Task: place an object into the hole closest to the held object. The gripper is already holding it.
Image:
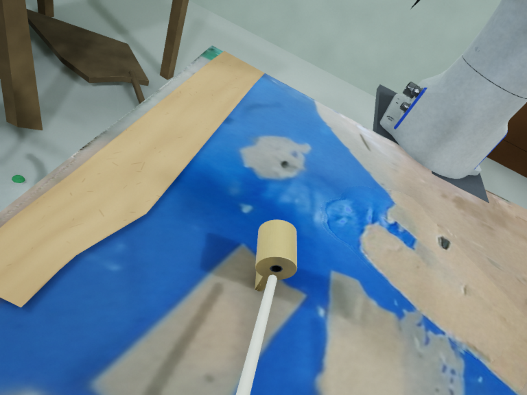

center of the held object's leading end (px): x=273, y=277
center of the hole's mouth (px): x=276, y=268
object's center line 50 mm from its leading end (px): x=258, y=334
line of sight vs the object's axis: 46 deg
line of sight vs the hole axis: 57 deg
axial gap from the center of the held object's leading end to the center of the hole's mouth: 7.2 mm
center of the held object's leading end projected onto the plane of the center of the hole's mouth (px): x=273, y=268
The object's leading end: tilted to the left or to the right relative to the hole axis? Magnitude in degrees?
right, 9 deg
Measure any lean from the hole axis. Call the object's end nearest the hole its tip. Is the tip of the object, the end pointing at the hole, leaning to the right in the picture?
Yes
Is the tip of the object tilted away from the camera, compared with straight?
Yes
